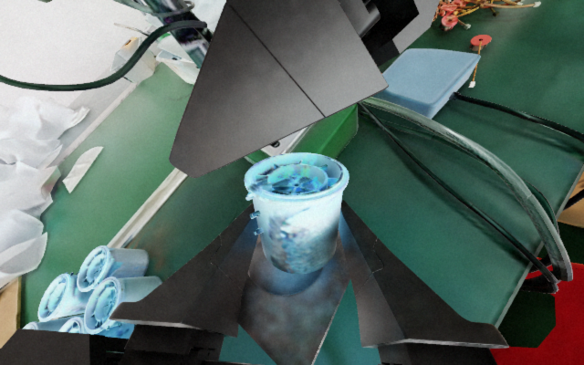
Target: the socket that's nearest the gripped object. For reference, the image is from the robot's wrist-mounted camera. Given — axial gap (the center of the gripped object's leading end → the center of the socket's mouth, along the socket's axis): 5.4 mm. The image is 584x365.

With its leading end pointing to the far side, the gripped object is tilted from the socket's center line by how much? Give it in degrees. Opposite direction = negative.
-11.0
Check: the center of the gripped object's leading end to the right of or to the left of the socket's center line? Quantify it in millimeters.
right, 10 mm
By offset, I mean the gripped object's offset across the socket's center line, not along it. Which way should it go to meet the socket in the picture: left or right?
Left
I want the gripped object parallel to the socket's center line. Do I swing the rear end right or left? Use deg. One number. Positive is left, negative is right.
-1.6
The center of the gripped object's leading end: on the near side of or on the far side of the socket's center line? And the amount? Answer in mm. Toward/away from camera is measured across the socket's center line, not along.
far side, 4 mm
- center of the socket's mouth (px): [284, 250]
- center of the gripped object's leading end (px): [298, 239]
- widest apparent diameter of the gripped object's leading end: 74 px
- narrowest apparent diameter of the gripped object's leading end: 59 px
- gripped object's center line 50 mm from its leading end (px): [296, 177]
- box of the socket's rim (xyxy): [244, 217, 325, 295]
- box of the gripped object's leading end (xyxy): [262, 215, 336, 274]
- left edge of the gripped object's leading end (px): [262, 241]
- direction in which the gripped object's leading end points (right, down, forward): [0.05, 0.86, 0.52]
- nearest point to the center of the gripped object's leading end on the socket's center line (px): [284, 246]
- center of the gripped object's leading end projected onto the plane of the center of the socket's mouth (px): [298, 243]
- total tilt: 11.1°
